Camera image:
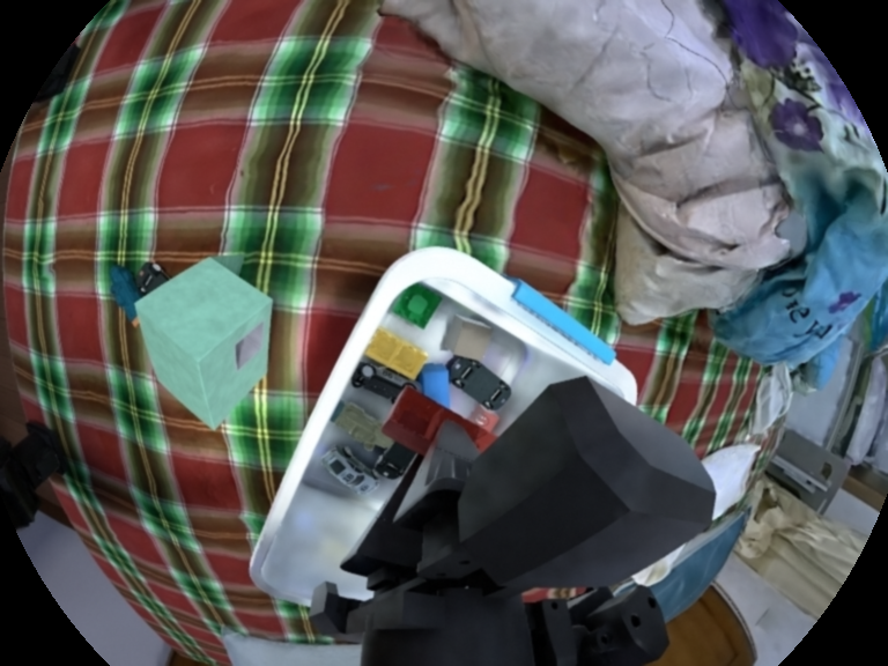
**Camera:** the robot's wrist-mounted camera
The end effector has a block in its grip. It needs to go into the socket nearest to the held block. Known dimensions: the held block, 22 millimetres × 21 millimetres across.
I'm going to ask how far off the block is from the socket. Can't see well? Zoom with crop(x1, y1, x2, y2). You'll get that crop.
crop(230, 250, 530, 550)
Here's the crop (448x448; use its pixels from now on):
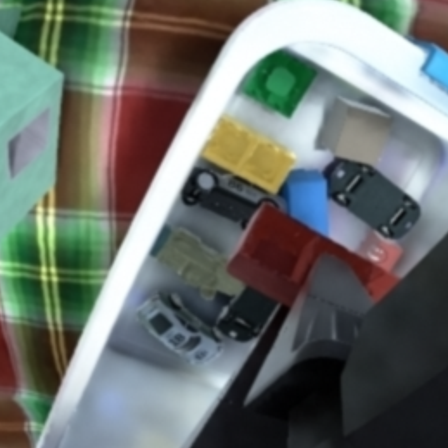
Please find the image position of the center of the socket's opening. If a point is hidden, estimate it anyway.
(29, 144)
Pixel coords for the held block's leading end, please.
(242, 237)
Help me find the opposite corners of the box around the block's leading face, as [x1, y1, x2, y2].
[220, 200, 265, 271]
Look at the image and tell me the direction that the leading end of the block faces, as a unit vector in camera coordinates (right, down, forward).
[-0.84, -0.53, -0.10]
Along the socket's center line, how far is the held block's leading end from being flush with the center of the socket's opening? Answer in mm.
85.2 mm
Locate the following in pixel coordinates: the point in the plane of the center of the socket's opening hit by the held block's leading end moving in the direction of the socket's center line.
(44, 113)
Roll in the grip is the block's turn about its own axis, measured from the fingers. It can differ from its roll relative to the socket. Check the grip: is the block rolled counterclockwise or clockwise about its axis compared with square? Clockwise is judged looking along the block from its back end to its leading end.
counterclockwise
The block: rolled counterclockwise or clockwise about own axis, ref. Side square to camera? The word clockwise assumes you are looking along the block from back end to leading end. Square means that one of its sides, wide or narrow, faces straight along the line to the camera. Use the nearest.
clockwise
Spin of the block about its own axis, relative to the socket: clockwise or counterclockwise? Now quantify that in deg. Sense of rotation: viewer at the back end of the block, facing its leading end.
counterclockwise, 10°
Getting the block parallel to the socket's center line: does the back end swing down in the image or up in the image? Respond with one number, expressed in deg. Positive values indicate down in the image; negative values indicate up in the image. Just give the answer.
-1
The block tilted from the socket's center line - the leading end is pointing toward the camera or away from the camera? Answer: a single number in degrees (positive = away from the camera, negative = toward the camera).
-4
